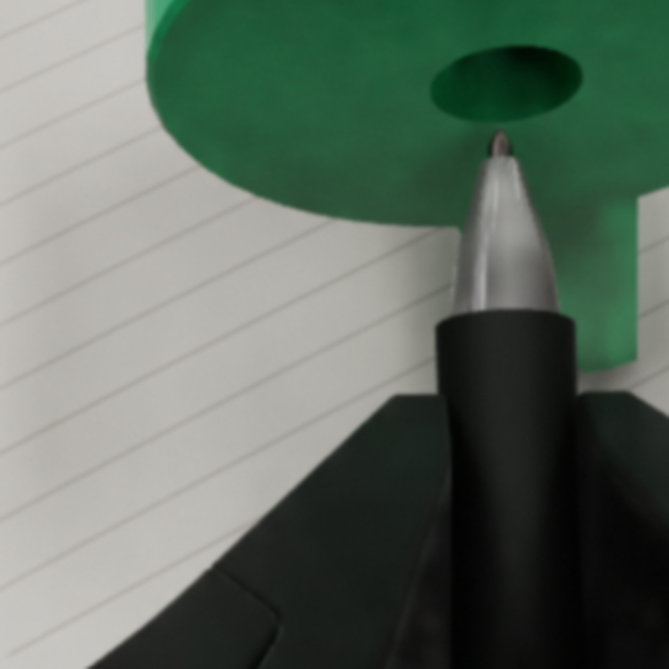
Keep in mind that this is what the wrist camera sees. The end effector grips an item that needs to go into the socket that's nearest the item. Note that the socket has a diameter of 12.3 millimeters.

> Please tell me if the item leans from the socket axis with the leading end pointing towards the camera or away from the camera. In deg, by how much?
5° towards
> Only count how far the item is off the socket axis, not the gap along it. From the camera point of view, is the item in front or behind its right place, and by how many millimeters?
Behind, 5.3 mm
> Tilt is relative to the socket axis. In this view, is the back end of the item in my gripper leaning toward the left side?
Yes
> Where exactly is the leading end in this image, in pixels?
(499, 130)
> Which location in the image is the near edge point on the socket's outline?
(502, 46)
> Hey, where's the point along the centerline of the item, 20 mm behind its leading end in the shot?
(506, 367)
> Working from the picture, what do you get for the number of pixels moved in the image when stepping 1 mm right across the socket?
12.6
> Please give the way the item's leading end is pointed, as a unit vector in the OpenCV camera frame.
[-0.03, -0.95, 0.31]
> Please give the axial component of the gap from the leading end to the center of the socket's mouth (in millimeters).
1.1
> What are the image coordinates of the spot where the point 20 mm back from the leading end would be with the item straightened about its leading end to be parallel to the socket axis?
(527, 359)
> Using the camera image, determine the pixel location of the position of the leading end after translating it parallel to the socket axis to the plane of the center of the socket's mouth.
(498, 118)
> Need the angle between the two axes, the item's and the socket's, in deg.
7
